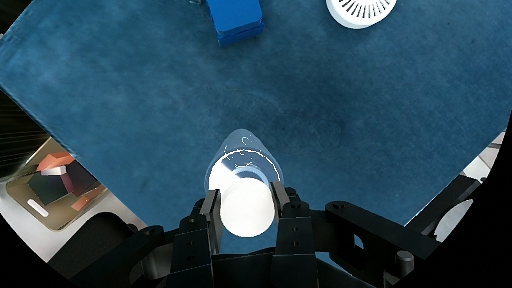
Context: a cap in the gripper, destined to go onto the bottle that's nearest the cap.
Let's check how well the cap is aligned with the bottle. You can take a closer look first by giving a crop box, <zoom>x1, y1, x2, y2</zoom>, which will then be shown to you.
<zoom>180, 140, 290, 250</zoom>
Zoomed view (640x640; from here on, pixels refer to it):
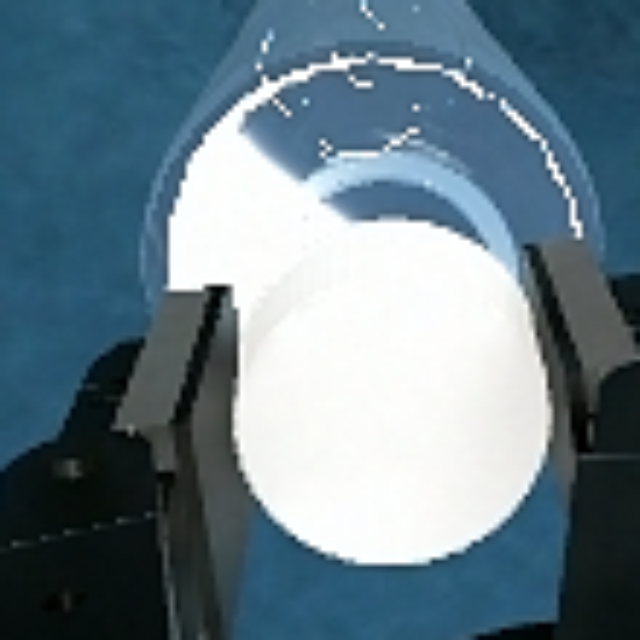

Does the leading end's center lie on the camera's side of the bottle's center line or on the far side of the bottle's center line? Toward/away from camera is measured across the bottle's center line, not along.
far side

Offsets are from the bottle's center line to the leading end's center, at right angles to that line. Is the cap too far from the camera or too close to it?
Too far from the camera, by 3 mm.

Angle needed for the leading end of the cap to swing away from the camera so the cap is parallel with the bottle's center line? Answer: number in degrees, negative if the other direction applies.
7

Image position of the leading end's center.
[389, 361]

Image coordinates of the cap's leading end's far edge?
[397, 497]

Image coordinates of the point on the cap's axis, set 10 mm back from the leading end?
[392, 404]

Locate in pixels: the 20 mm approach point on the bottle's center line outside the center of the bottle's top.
[388, 342]

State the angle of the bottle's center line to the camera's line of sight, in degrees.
16

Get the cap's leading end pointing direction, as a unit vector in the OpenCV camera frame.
[-0.06, -0.23, 0.97]

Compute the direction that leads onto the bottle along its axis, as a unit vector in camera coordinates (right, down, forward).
[-0.05, -0.11, 0.99]

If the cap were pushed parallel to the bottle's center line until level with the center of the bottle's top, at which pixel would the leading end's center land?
[387, 315]

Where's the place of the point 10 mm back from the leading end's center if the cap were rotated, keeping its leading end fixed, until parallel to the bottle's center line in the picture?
[391, 393]

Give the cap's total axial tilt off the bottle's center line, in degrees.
7
